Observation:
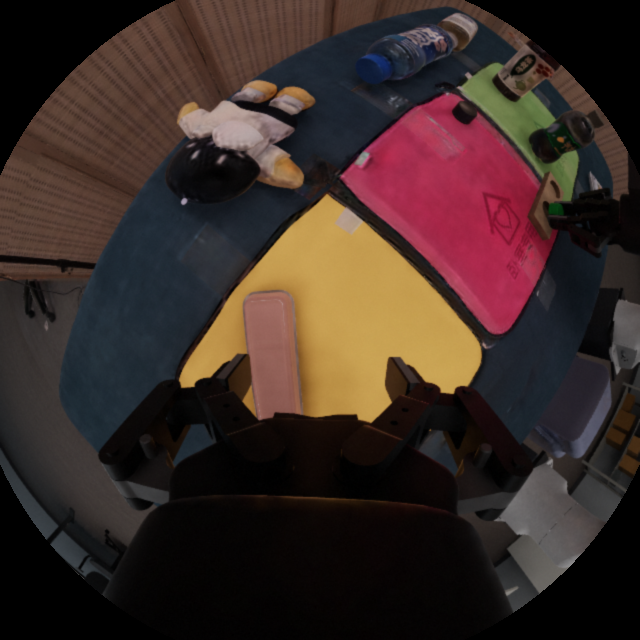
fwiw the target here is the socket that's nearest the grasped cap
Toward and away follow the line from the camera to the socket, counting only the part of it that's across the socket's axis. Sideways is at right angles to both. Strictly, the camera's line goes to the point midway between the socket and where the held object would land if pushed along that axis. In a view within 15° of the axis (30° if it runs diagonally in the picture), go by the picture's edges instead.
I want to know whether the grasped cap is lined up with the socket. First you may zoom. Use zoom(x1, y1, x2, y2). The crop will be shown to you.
zoom(500, 170, 600, 270)
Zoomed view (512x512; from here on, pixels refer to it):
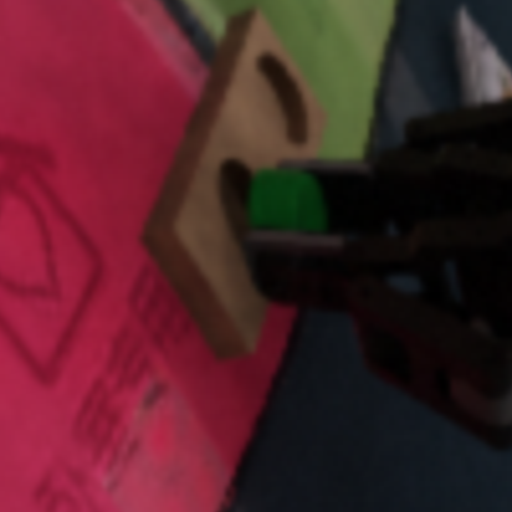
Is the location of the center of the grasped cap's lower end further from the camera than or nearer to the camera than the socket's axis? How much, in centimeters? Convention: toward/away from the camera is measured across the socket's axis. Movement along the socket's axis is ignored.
Can't tell exactly from this view: somewhere between 0.40 cm nearer and 1.20 cm further. I'd look again from closer, or from another side.
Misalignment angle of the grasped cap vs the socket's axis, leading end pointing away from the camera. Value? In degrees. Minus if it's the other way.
-5
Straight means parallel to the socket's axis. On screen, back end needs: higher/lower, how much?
Higher, 18°
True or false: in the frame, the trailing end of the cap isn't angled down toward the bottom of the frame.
False
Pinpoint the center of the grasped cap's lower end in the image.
(265, 216)
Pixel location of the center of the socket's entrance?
(247, 209)
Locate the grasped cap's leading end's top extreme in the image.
(260, 166)
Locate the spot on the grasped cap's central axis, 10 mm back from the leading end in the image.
(292, 219)
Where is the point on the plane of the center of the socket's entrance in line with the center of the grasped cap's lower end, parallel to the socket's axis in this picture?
(252, 220)
